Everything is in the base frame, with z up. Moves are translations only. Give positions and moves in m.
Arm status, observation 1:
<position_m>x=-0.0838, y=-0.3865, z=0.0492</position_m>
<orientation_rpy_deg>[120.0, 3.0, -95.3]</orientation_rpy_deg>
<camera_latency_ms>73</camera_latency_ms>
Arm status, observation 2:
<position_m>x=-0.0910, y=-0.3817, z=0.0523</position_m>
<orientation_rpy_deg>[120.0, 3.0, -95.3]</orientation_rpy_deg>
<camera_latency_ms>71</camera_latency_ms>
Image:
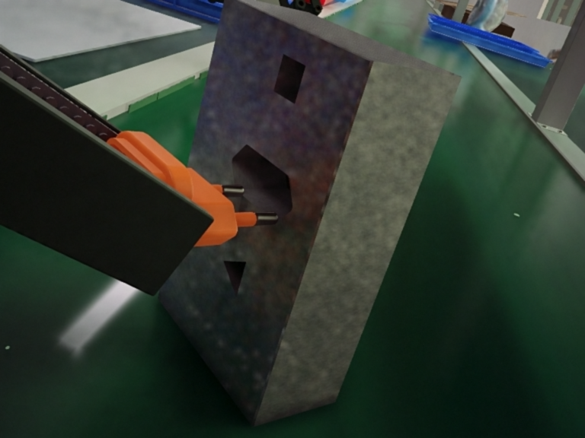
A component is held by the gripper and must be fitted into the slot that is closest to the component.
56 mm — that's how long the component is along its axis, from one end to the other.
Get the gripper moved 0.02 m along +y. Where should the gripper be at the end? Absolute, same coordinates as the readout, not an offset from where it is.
x=-0.0910, y=-0.3617, z=0.0523
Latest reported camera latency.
71 ms
